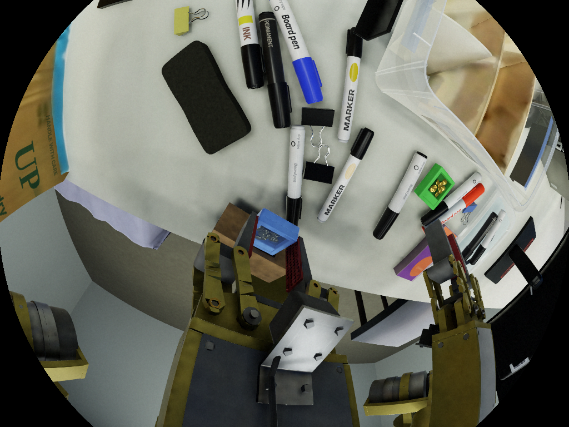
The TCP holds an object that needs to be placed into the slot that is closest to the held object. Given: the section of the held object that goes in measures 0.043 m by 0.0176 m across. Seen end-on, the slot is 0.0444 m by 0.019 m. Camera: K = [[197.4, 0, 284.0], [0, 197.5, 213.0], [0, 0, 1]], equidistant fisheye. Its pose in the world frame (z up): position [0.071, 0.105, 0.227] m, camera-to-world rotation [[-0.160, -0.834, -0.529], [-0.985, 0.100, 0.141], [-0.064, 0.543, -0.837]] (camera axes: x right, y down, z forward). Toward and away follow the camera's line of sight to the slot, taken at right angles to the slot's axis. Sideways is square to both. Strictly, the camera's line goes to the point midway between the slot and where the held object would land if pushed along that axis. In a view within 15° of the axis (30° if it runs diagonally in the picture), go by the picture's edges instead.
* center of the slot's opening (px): (261, 243)
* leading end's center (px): (258, 241)
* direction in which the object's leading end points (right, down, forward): [-0.49, 0.43, 0.76]
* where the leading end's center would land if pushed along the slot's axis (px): (257, 242)
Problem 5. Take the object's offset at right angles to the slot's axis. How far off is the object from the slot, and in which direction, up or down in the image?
2.8 mm up
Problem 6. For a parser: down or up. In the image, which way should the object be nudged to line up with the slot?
down
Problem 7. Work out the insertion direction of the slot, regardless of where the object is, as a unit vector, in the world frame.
[-0.69, 0.68, -0.24]
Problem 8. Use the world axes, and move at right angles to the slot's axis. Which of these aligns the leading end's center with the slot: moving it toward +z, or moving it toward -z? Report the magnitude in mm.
-z, 1.7 mm
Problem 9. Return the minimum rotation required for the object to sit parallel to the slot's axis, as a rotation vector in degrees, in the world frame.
[6, 5, -2]
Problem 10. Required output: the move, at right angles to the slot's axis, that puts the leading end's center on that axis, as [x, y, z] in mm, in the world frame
[-2.4, -3.0, -1.7]
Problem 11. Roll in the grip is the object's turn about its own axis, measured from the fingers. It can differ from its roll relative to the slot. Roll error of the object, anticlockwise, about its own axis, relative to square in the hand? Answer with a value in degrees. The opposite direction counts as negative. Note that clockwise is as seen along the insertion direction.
-0.9
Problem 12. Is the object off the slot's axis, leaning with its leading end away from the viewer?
yes
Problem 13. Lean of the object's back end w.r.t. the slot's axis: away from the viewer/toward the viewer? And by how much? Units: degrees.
toward, 8.2 deg
